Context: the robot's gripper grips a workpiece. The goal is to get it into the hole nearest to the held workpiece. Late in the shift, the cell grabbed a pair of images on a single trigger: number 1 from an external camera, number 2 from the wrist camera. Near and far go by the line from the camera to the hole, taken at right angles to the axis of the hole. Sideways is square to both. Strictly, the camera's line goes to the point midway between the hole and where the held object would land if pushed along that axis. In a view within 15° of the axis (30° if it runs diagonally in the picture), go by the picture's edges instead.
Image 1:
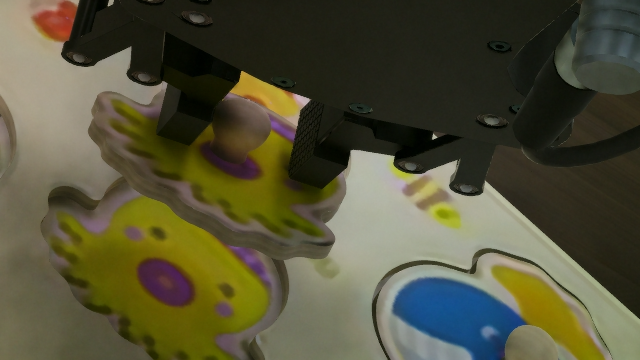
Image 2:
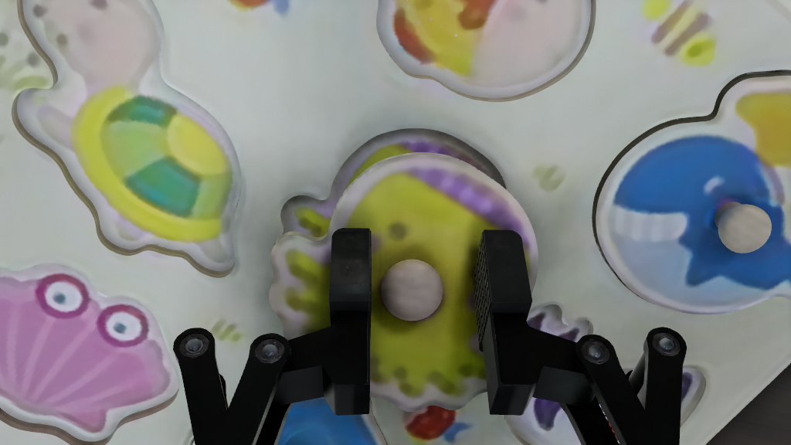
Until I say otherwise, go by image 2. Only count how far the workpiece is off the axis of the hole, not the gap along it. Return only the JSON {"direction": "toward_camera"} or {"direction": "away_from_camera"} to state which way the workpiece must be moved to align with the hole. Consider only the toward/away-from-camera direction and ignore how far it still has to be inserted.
{"direction": "away_from_camera"}

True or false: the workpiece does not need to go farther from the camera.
False

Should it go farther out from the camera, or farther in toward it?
Farther out from the camera, 3 mm.

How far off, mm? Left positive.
1 mm

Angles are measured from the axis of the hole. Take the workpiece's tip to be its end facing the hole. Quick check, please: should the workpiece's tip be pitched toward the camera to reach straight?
Yes

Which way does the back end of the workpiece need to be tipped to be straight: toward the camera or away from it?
The back end needs to be tipped away from the camera.

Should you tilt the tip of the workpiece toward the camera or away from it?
toward
